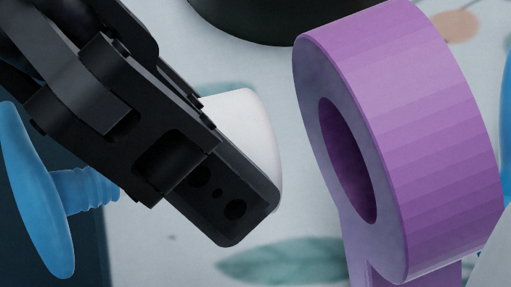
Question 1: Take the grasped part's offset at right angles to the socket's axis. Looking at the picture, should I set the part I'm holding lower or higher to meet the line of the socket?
lower
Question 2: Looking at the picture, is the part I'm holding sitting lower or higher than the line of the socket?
higher
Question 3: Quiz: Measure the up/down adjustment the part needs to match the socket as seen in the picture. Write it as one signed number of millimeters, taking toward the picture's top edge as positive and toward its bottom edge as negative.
-11 mm
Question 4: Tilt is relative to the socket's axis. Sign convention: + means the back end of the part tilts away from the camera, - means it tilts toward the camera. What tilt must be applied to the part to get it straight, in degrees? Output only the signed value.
+7
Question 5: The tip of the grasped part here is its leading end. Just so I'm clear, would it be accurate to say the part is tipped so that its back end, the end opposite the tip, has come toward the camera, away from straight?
Yes
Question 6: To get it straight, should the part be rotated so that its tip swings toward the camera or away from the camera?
Toward the camera
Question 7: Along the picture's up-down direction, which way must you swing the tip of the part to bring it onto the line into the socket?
Upward
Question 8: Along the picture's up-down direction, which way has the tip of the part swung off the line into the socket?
Downward
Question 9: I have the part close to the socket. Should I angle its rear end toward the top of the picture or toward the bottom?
Bottom
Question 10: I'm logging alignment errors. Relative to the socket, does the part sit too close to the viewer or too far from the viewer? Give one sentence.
It sits too far from the viewer.
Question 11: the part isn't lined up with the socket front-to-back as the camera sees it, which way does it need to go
forward, toward the camera
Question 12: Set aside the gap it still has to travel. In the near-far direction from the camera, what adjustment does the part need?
Move it nearer the camera.
